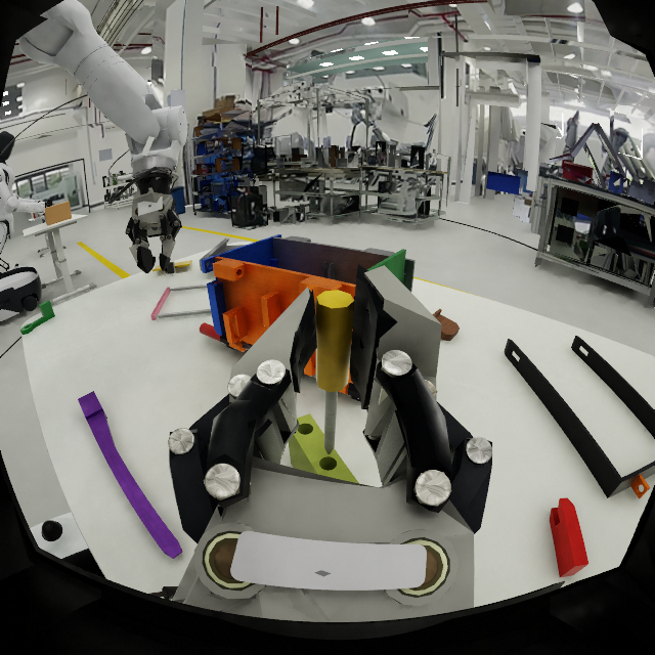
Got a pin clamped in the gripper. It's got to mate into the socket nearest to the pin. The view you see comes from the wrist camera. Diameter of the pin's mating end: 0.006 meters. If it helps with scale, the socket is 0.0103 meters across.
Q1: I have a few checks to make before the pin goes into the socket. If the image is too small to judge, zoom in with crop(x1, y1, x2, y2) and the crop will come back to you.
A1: crop(280, 390, 390, 500)
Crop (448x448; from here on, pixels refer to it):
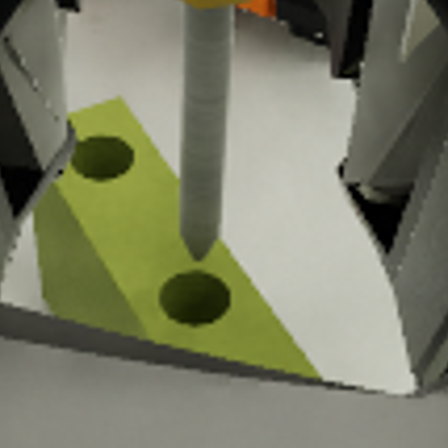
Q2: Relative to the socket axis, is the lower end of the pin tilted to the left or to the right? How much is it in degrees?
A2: 1.0° left
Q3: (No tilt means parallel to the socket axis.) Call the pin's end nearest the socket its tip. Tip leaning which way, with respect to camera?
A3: Away from the camera.
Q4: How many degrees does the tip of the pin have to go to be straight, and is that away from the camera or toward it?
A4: 5.3°, toward the camera
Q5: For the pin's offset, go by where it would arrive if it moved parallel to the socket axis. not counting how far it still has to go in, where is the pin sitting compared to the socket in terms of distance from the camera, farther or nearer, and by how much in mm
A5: farther, 6.7 mm
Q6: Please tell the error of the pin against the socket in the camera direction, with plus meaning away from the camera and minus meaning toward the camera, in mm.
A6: +6.7 mm
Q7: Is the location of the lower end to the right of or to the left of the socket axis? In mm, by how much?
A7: 0.5 mm right
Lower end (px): x=198, y=256
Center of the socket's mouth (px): x=194, y=298
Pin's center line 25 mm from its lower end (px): x=203, y=153
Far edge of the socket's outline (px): x=195, y=270
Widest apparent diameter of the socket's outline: 72 px
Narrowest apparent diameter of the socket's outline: 55 px
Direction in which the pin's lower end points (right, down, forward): [-0.02, 0.83, 0.56]
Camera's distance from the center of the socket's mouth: 19.6 cm
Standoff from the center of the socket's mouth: 1.6 mm
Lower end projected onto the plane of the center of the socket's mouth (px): x=198, y=263
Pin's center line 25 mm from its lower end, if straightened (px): x=199, y=140
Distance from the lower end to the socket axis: 6.7 mm
